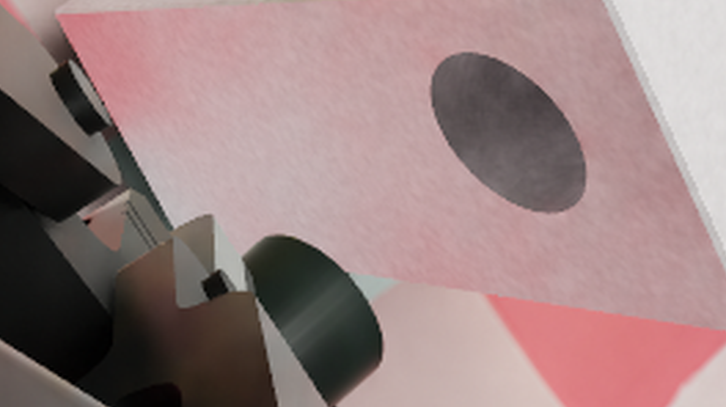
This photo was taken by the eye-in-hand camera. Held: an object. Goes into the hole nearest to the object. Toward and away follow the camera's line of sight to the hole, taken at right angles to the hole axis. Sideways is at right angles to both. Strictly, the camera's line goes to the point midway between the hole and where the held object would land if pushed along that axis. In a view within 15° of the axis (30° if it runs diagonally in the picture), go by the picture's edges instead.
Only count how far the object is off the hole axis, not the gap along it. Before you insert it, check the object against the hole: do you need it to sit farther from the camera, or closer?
Closer
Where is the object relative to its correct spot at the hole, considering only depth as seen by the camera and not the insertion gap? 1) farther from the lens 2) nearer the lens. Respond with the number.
1
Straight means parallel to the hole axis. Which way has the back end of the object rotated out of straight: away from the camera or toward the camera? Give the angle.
Toward the camera, 4°
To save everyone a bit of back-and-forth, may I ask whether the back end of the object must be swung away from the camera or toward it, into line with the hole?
Away
